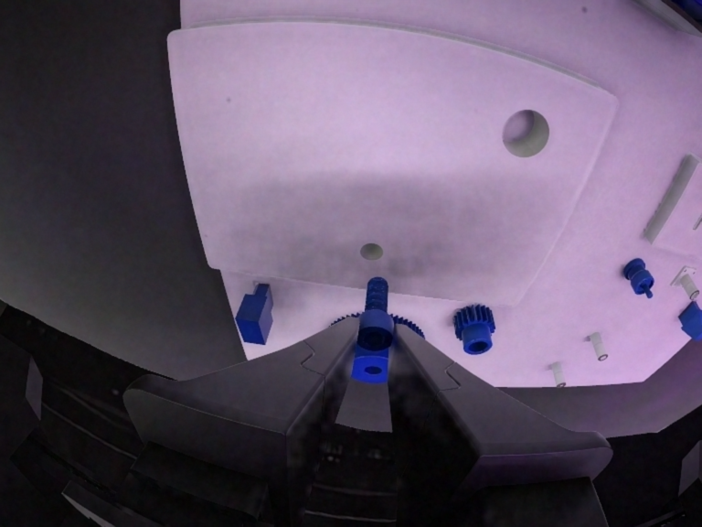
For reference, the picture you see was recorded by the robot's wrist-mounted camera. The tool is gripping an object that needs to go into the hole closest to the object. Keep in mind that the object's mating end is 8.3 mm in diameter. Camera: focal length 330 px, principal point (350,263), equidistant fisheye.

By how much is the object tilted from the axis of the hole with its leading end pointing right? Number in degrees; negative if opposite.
-0.2
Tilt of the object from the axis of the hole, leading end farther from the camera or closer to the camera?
farther
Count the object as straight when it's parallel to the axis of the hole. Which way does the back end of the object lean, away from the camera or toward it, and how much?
Toward the camera, 7.5 degrees.
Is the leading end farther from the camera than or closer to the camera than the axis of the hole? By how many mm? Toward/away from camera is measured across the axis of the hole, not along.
farther, 8.5 mm
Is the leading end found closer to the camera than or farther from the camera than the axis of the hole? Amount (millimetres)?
farther, 8.5 mm
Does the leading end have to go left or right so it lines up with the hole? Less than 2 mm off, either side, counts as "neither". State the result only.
left
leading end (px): (377,285)
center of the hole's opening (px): (371,252)
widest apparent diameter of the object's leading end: 21 px
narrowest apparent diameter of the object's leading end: 16 px
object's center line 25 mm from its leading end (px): (375,331)
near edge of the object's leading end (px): (378,276)
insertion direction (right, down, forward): [0.10, -0.68, 0.72]
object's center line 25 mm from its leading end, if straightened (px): (374,337)
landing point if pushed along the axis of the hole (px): (378,268)
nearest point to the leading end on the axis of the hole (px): (370,269)
